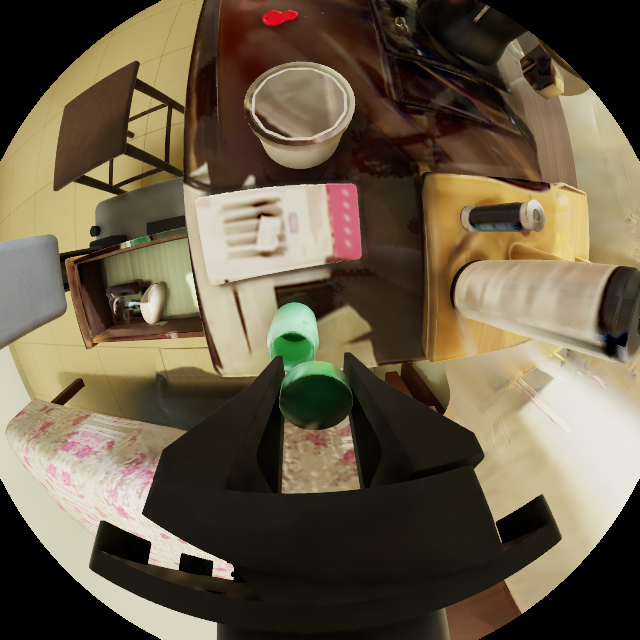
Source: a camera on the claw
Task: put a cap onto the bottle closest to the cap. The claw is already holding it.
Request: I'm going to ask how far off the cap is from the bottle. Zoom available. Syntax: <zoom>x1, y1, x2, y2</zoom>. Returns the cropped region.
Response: <zoom>250, 300, 390, 440</zoom>
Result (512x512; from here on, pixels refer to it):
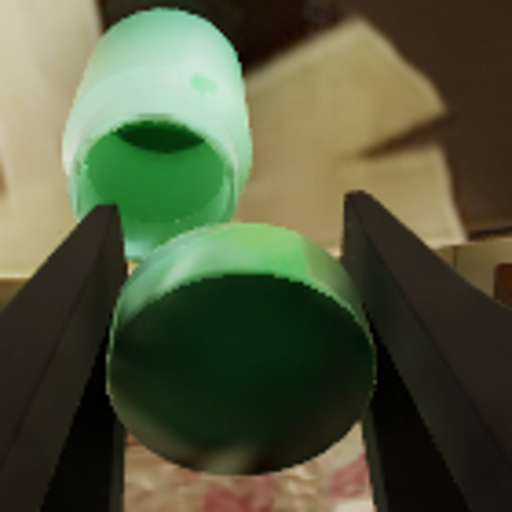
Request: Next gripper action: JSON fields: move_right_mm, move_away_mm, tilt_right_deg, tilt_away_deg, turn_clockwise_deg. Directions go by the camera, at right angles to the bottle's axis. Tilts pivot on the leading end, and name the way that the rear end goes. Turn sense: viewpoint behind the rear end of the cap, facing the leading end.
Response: {"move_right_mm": -11.1, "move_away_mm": -3.7, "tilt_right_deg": 0, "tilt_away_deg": -1, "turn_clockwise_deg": 0}
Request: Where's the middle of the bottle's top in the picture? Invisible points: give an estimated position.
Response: (152, 193)
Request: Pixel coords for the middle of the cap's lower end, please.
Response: (238, 327)
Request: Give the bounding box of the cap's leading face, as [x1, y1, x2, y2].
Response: [113, 220, 361, 418]
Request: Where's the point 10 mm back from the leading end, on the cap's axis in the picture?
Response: (242, 380)
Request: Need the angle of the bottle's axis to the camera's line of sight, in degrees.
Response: 27 degrees
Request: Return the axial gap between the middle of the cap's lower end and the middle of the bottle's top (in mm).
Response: 27.7 mm
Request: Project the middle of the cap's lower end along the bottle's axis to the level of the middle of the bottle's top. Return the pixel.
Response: (229, 216)
